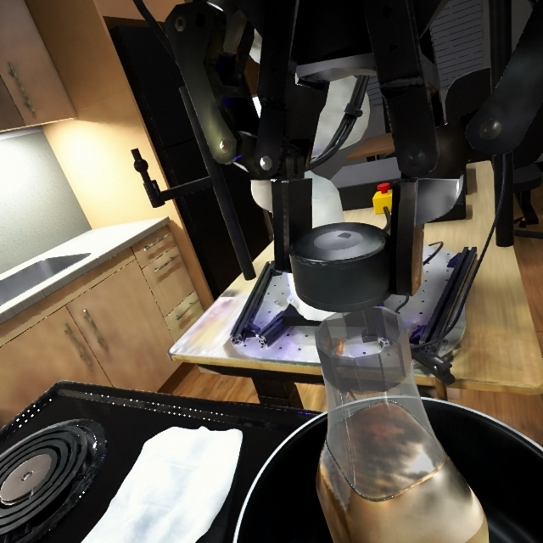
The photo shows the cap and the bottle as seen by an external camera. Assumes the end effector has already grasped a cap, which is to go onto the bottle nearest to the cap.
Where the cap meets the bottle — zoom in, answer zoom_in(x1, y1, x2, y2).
zoom_in(270, 210, 460, 400)
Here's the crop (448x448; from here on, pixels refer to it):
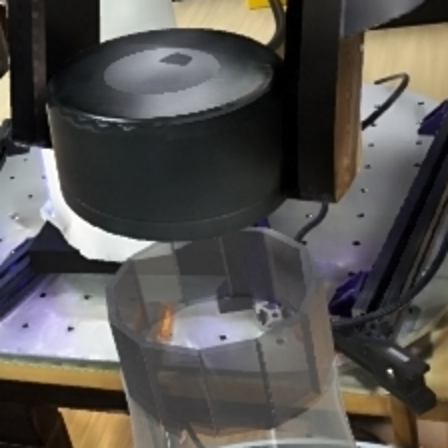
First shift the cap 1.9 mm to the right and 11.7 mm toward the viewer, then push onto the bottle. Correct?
Not yet. Swing the cap's back end 6.1° to the left, pivoting on its leading end. Then make that move, and slide it straight on.
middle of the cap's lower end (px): (173, 177)
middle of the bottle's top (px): (208, 282)
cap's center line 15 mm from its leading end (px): (165, 95)
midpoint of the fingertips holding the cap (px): (179, 157)
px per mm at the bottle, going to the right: 6.3
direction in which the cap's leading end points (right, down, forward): [0.17, 0.88, 0.44]
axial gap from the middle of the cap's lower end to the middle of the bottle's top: 13.8 mm
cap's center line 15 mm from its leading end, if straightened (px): (155, 96)
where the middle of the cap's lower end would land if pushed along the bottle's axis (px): (189, 246)
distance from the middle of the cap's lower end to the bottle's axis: 11.8 mm
